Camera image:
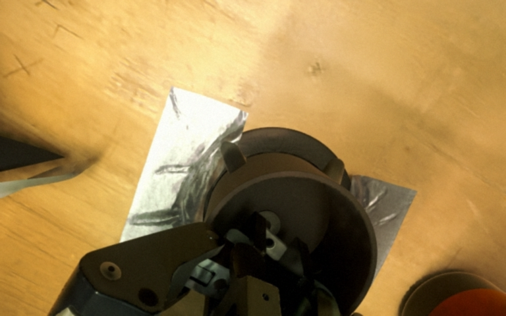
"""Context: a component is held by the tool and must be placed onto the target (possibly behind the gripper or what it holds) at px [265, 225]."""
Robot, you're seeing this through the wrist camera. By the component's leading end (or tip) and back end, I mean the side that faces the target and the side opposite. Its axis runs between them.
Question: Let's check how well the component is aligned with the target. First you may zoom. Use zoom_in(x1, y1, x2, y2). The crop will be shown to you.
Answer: zoom_in(220, 170, 320, 270)
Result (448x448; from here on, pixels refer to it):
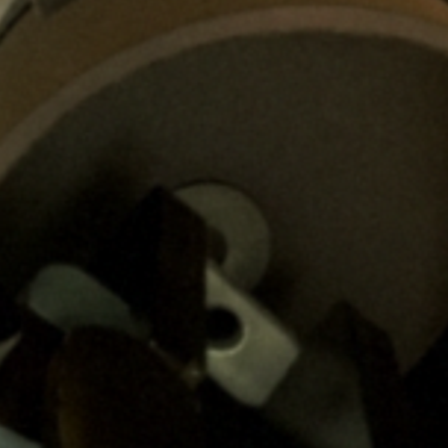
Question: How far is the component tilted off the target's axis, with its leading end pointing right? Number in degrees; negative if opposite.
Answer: 0
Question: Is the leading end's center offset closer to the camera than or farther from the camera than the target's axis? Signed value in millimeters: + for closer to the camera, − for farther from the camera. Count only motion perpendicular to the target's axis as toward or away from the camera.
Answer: 3
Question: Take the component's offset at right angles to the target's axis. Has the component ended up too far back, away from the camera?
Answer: No
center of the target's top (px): [201, 250]
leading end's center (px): [216, 318]
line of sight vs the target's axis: 22°
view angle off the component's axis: 25°
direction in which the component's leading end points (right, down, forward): [-0.05, -0.18, 0.98]
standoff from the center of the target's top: 29 mm
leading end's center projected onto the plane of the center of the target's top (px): [197, 230]
